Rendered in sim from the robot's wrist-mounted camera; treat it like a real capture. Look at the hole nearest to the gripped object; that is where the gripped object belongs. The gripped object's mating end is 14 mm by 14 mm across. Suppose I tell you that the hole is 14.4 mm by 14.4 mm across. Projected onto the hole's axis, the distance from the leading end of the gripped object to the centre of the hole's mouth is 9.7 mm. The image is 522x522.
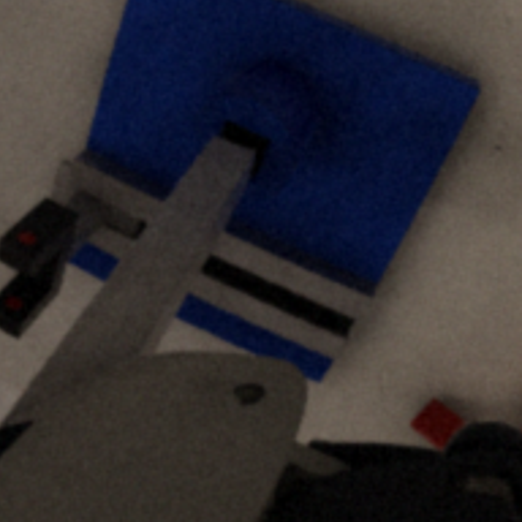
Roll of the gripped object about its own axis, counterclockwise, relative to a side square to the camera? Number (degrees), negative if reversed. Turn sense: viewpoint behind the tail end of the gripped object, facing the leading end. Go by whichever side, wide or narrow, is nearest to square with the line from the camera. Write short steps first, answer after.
Across its leading end, its midline runs from x=208, y=155 to x=251, y=170
Square to the camera, that would run from x=210, y=150 to x=249, y=175
So it's rolled about 15° counterclockwise
Answer: +15

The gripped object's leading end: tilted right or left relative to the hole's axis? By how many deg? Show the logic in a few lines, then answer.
Leading end at x=229, y=162
50 mm back along its center line: x=176, y=245
If it were straight, that would be at x=169, y=245
The difference has a component of 7.5 px right
At about 3.84 px/mm, that's 7.5 / 3.84 = 2.0 mm
Its tail end leans asin(2.0 / 50) = 2° that way, so its leading end points left
Answer: Left, 2 deg

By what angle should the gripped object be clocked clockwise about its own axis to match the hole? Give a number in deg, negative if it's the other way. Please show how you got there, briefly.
Across its leading end, its midline runs from x=208, y=155 to x=251, y=170
Matched to the hole, that would run from x=208, y=153 to x=250, y=172
So it's rolled about 5° counterclockwise
Answer: +5

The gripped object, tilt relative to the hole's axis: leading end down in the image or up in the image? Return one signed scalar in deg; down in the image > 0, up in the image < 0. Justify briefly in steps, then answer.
Leading end at x=229, y=162
50 mm back along its center line: x=176, y=245
If it were straight, that would be at x=169, y=245
The difference has a component of 1.0 px up in the image
At about 3.48 px/mm, that's 1.0 / 3.48 = 0.3 mm
Its tail end leans asin(0.3 / 50) = 0° that way
Answer: 0
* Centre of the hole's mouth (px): x=240, y=151
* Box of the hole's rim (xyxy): [211, 120, 270, 180]
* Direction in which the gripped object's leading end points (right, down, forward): [0.21, -0.32, 0.92]
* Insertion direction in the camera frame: [0.25, -0.32, 0.91]
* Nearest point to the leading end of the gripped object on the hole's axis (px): x=230, y=163
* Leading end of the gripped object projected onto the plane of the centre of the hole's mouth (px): x=238, y=150
